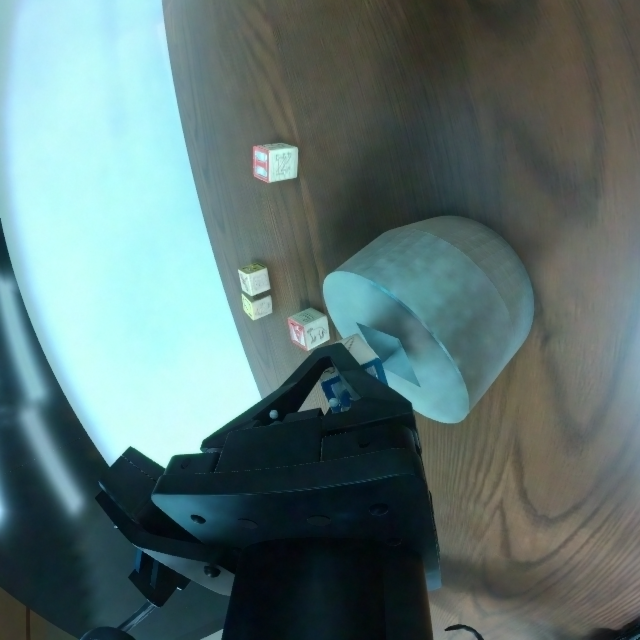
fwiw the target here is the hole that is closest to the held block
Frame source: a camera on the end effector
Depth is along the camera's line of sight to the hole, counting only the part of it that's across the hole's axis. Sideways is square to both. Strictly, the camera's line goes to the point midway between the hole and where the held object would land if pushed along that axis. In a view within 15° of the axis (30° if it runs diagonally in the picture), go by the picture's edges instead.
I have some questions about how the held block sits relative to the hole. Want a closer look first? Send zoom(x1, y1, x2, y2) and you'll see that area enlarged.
zoom(320, 260, 480, 420)
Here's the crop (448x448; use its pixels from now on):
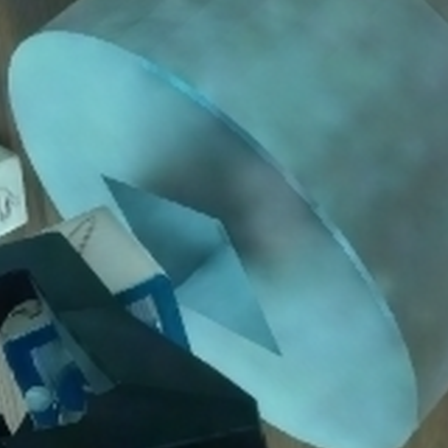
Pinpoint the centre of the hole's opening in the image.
(191, 264)
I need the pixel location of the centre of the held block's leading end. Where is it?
(157, 298)
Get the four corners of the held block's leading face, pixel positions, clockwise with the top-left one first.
(109, 201), (168, 270), (207, 400), (148, 319)
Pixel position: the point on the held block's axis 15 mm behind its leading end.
(83, 331)
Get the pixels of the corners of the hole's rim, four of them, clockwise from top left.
(100, 173), (220, 220), (283, 357), (168, 297)
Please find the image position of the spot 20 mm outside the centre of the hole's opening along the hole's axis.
(115, 335)
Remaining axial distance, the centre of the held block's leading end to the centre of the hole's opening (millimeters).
9 mm
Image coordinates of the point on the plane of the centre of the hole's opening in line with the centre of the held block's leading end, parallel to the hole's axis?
(192, 265)
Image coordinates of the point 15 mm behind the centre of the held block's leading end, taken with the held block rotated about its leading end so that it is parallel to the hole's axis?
(99, 352)
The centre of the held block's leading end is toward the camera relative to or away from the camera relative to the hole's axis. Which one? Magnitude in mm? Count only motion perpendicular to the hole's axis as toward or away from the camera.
0 mm
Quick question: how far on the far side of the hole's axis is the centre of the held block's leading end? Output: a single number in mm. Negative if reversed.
0
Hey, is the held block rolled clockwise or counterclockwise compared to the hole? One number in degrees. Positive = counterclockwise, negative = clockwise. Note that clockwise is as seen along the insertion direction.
1
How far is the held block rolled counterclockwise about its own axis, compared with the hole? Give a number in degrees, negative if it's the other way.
1
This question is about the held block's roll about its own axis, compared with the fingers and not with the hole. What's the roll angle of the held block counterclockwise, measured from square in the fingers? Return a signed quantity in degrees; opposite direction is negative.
2
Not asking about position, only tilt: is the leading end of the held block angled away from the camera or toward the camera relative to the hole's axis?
toward
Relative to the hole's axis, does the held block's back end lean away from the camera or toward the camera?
away
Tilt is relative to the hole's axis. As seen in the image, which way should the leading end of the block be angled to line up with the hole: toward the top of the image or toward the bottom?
top
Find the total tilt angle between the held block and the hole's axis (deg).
19
